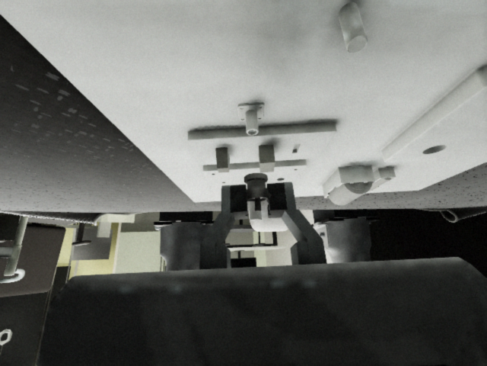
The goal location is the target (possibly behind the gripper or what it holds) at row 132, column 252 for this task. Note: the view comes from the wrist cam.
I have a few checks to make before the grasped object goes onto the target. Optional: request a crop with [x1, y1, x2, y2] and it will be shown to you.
[210, 100, 320, 210]
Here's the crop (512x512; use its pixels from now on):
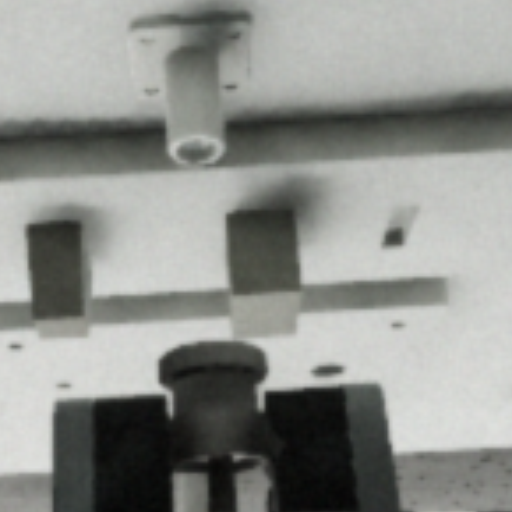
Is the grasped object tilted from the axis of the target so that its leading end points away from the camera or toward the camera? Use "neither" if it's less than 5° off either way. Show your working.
If it were straight, the grasped object would be seen about 70° from end-on
It's seen about 72° from end-on
Its back end leans 72 - 70 = 2° away from the camera, so its leading end points toward the camera
Answer: neither
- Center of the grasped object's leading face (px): (212, 357)
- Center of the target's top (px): (196, 151)
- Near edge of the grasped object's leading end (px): (210, 339)
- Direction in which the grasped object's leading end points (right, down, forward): [-0.05, -0.96, 0.29]
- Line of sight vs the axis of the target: 59°
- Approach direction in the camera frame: [-0.04, -0.95, 0.32]
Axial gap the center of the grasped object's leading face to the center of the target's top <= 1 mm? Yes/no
No
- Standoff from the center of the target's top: 32.0 mm
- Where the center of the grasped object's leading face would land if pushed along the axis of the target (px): (198, 150)
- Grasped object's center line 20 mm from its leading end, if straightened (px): (221, 503)
